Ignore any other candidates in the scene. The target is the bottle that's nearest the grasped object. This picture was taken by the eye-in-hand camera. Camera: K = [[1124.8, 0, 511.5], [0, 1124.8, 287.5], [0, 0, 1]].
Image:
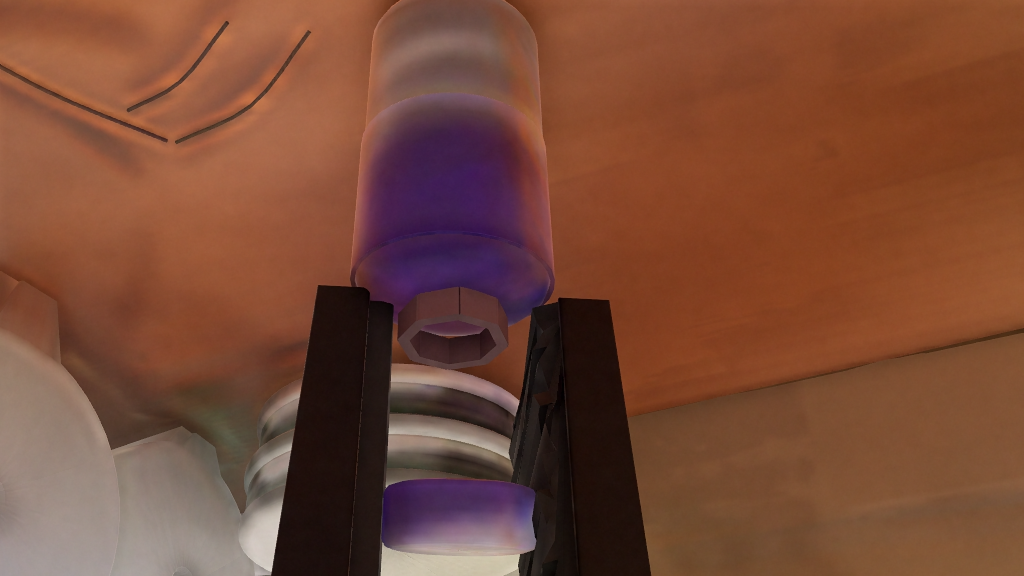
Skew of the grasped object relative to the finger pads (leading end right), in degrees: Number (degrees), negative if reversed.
0

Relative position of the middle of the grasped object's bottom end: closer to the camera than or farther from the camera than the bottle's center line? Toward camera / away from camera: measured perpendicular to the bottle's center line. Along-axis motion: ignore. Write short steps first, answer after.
Leading end at [460, 487], bottle at [453, 343]
Gap along the axis ≈ 17.5 mm
Pushed straight on, it lands at [460, 356]
Its miss has a component of 13.7 px farther from the camera
Scale that way ≈ 4.06 px/mm
Offset = 13.7 / 4.06 = 3.4 mm
Answer: Farther

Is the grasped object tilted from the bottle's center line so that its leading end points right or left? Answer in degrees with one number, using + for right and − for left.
2

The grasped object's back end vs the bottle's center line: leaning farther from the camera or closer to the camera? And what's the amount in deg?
Farther, 14°

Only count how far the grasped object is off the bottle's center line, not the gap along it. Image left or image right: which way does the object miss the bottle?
Image right

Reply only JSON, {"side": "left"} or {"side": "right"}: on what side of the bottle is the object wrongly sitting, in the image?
{"side": "right"}

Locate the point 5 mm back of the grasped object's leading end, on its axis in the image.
[459, 531]

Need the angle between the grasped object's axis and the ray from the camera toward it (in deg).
81°

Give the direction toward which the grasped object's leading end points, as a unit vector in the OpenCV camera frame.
[0.02, -0.95, 0.32]

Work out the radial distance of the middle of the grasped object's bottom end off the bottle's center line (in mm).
3.5 mm
